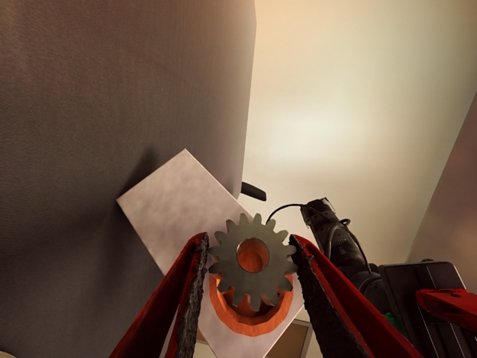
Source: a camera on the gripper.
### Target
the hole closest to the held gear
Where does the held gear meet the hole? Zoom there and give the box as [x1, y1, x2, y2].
[150, 148, 360, 358]
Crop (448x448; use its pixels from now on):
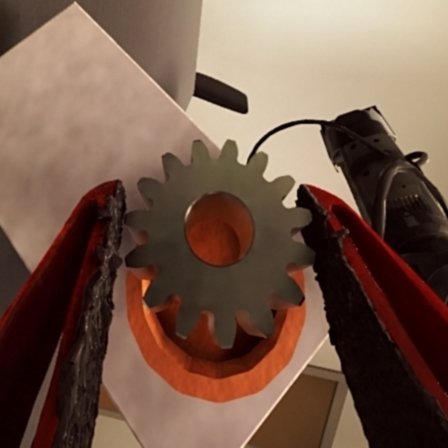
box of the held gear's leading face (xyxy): [136, 172, 290, 343]
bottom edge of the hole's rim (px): [216, 379]

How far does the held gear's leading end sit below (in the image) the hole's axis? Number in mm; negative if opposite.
-10.9

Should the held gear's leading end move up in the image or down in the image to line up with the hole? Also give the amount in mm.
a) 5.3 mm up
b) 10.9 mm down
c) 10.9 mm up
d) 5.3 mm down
b
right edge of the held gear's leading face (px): [289, 247]
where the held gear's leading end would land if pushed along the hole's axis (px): [213, 246]

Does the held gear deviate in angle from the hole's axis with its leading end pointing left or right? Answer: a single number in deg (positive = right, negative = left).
-4

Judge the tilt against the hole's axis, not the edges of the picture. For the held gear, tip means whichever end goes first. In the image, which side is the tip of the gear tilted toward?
Left

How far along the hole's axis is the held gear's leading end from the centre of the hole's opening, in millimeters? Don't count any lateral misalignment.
Unclear when looking along the axis: roughly 12 to 26 mm. A look from the side would help.
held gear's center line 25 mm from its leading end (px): [219, 227]

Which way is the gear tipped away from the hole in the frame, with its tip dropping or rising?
dropping
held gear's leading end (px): [212, 246]
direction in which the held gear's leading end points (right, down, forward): [0.00, 0.57, 0.82]
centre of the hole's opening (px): [214, 286]
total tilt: 10 degrees
